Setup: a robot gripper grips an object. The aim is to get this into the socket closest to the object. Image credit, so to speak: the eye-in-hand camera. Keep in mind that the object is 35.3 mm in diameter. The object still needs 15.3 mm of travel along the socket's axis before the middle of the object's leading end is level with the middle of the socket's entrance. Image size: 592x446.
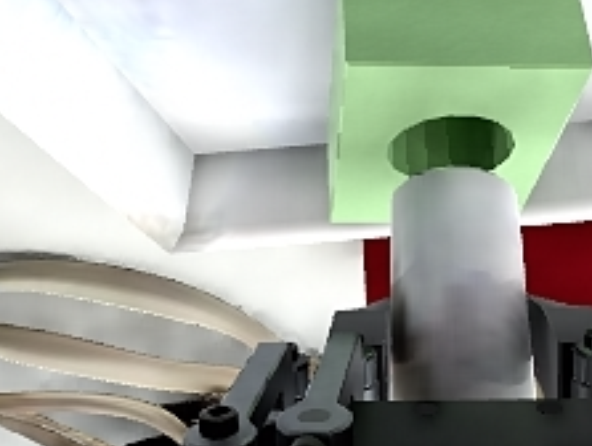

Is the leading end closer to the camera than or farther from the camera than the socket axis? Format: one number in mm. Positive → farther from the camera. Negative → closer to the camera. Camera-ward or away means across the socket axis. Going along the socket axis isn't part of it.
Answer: -1.9
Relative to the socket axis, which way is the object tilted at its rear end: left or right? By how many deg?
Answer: left, 3°
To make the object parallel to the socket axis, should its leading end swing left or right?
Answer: left
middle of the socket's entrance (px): (450, 150)
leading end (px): (453, 193)
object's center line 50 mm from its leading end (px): (461, 367)
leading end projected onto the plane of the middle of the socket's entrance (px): (448, 147)
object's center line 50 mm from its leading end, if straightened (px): (472, 366)
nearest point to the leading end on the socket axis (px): (455, 196)
